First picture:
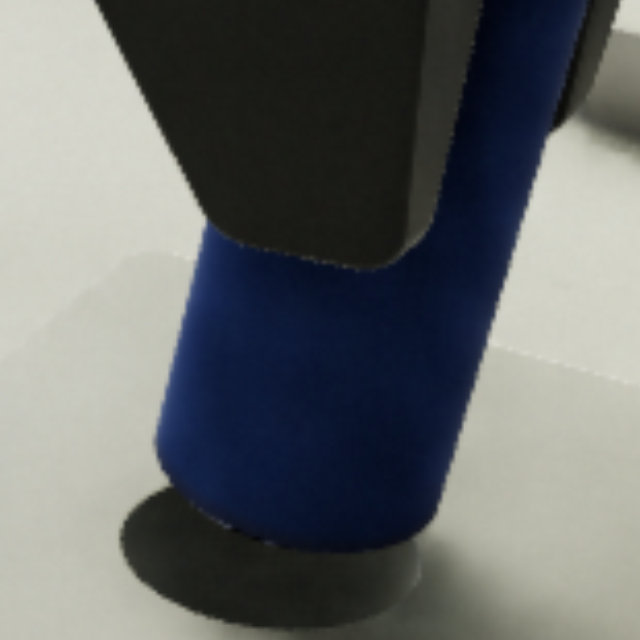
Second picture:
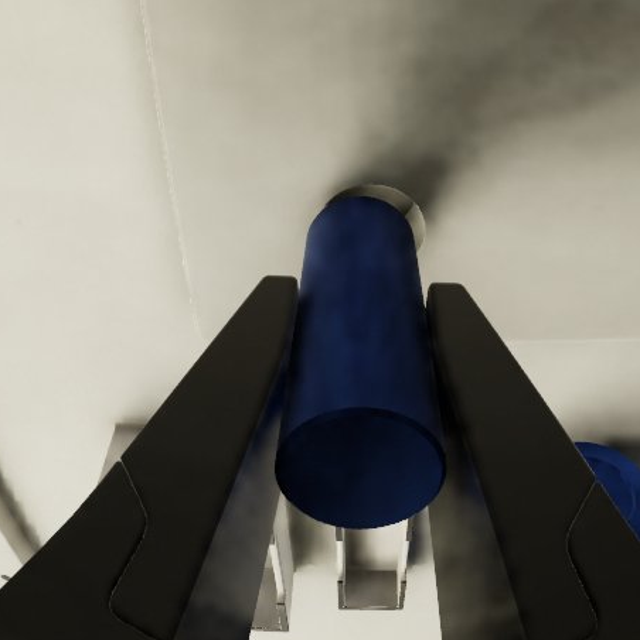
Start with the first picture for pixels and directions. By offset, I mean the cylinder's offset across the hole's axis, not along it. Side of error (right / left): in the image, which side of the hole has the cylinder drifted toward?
Right

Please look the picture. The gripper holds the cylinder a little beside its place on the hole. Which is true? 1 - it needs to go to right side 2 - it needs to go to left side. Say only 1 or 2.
2

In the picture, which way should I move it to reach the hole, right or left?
left

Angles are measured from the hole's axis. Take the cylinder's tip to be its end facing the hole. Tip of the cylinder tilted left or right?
Left

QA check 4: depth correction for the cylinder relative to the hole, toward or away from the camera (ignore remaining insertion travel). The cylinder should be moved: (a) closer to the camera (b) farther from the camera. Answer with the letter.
a

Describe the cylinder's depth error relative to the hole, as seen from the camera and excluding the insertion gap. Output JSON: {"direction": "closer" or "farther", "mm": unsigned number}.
{"direction": "farther", "mm": 1}

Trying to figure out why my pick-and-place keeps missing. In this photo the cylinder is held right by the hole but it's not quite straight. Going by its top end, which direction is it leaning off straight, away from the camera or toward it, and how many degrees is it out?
Toward the camera, 3°

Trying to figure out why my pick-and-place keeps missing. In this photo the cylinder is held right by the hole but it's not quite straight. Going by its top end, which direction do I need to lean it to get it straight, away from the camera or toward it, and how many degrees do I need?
Away from the camera, 3°
